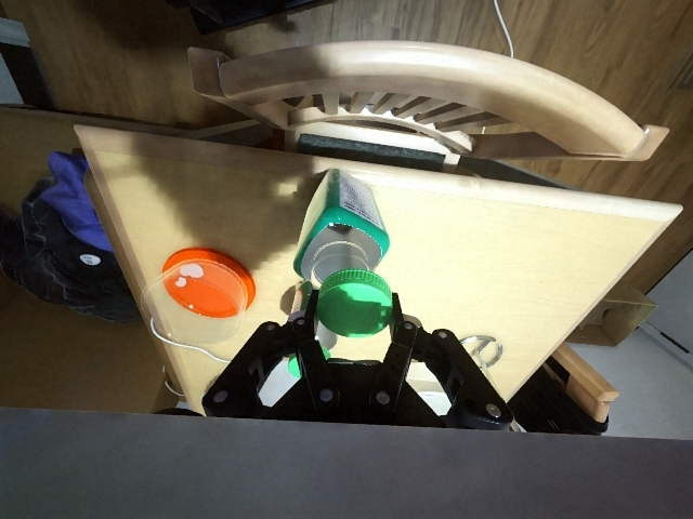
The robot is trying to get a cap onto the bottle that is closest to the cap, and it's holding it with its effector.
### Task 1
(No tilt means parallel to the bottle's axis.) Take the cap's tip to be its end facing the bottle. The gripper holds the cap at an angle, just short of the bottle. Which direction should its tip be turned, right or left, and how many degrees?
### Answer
Left, 5 degrees

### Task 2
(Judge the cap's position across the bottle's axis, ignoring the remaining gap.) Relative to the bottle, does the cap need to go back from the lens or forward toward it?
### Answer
Forward toward the lens, 3.8 mm.

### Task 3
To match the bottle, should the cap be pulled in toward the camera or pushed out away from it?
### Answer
Pulled in

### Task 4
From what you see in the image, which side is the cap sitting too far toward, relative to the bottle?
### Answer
The right

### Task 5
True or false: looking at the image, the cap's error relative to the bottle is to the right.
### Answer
True
